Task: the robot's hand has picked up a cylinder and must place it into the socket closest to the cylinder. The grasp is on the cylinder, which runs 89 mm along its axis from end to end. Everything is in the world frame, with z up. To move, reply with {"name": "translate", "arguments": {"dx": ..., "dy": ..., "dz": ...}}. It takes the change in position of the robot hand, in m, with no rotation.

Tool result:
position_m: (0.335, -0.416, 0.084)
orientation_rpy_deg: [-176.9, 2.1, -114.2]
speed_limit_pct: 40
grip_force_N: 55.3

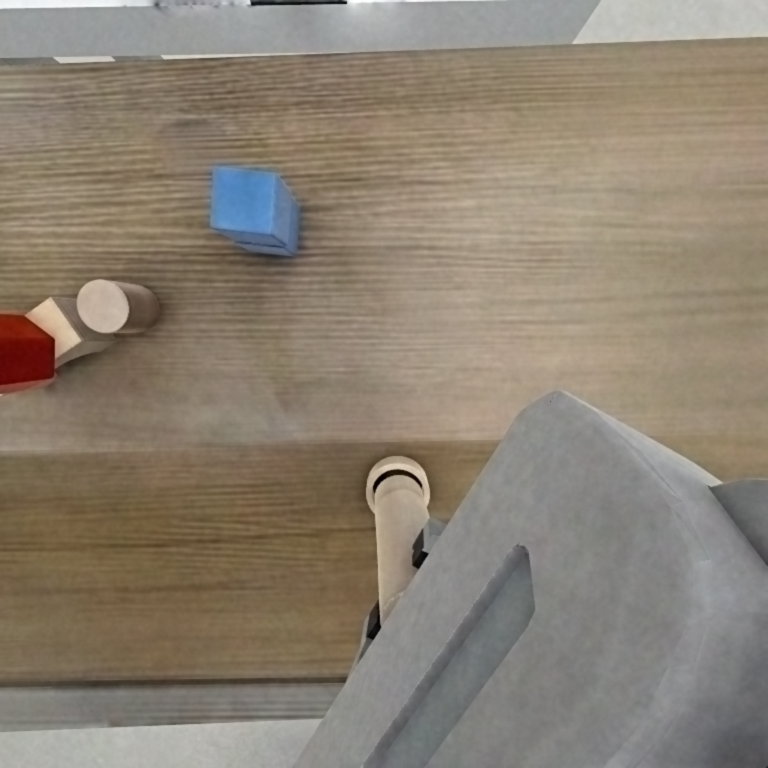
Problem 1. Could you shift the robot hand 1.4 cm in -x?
{"name": "translate", "arguments": {"dx": -0.014, "dy": 0.000, "dz": 0.000}}
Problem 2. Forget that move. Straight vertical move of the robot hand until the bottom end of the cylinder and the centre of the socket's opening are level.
{"name": "translate", "arguments": {"dx": 0.000, "dy": 0.000, "dz": -0.008}}
